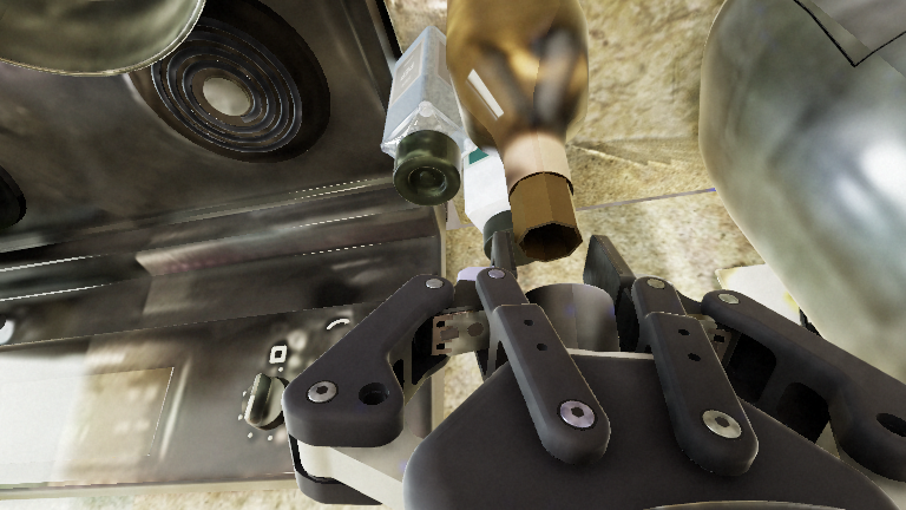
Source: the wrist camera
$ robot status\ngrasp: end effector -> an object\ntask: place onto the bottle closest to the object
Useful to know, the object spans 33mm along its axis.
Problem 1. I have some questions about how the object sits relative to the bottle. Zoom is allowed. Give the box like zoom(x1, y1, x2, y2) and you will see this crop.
zoom(440, 160, 640, 360)
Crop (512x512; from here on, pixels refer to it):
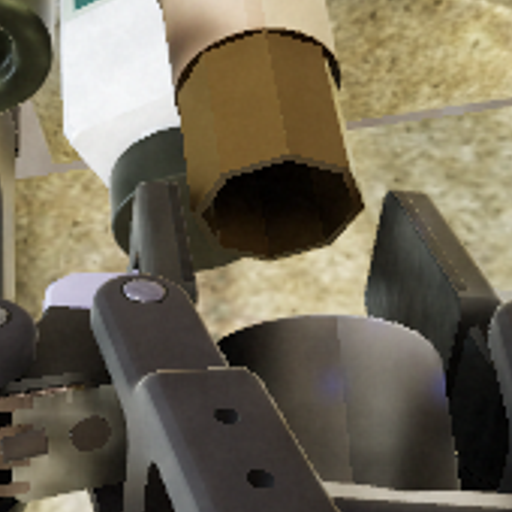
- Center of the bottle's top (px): [278, 211]
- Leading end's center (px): [314, 363]
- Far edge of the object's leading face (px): [323, 409]
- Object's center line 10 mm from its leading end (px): [320, 436]
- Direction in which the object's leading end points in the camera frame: [0.06, -0.85, 0.52]
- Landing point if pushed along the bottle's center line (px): [283, 193]
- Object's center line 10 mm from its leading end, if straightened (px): [327, 433]

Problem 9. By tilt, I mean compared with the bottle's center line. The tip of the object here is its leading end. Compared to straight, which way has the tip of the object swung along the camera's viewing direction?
Toward the camera

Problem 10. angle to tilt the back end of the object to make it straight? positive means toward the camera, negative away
+5°

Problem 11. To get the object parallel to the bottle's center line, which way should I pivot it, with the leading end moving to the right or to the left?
Left

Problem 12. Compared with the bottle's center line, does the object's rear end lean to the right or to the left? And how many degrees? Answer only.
5° left

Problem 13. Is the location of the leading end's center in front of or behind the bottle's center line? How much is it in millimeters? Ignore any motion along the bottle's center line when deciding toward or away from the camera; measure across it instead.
4.0 mm in front
